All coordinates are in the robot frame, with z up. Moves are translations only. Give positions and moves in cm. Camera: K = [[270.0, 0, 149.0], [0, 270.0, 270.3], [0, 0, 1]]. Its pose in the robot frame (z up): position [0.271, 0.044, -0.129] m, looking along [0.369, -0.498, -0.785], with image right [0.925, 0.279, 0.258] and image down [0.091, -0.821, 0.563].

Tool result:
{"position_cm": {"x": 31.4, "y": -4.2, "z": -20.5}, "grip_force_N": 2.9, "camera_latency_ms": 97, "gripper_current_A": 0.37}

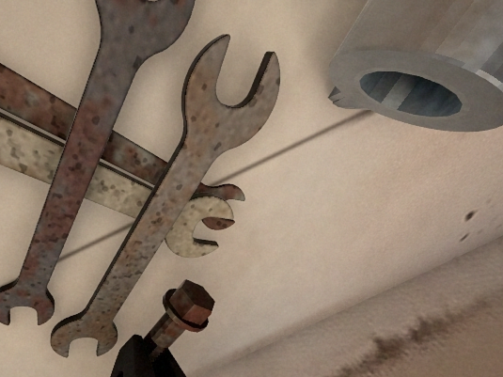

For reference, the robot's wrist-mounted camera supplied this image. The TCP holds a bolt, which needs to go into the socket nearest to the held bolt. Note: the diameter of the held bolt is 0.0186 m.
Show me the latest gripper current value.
0.37 A
